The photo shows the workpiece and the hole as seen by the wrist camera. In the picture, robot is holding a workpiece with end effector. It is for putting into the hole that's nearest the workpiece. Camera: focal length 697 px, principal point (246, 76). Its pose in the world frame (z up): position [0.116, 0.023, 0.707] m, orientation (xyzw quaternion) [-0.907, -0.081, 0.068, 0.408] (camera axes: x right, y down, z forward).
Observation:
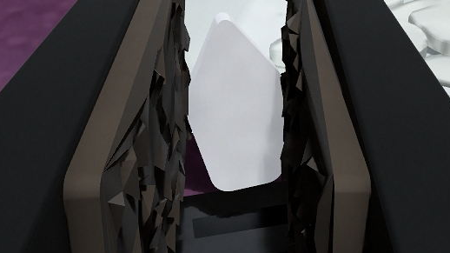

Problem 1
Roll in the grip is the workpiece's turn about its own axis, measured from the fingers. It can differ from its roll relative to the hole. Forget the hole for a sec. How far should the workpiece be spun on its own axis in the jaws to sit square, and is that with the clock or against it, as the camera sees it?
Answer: 7.6 degrees with the clock
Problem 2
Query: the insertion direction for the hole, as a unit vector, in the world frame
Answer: [0.17, -0.46, -0.87]
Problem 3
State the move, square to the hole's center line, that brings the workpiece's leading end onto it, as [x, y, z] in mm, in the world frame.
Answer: [-0.3, -0.5, 0.2]
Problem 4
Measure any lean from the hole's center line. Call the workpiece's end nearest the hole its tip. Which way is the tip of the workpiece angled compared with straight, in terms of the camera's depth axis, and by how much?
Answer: Away from the camera, 6.2°
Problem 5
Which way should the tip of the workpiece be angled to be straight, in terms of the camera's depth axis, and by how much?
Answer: Toward the camera, 6.2°
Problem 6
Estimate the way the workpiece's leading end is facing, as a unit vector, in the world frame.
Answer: [0.14, -0.36, -0.92]
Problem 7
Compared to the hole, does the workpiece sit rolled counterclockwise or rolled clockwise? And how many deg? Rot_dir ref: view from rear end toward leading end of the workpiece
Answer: Clockwise, 0.3°
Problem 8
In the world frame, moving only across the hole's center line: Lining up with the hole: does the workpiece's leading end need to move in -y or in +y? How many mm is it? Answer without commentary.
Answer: -y, 0.5 mm
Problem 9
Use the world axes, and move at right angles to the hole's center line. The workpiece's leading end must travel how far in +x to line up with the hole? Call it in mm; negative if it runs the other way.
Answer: -0.3
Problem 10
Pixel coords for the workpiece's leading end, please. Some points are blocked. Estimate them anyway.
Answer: (246, 180)
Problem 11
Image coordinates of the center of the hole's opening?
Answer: (248, 219)
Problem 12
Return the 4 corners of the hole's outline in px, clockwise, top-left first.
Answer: (192, 218), (298, 201), (307, 220), (194, 238)
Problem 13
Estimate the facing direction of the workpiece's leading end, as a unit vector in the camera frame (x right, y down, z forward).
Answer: [0.12, 0.94, 0.31]
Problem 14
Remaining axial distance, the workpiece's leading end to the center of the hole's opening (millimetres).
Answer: 5.0 mm
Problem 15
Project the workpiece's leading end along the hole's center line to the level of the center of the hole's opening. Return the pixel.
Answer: (251, 217)
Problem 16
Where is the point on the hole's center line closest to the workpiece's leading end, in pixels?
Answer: (243, 182)
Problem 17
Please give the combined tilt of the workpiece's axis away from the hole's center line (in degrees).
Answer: 6.3°
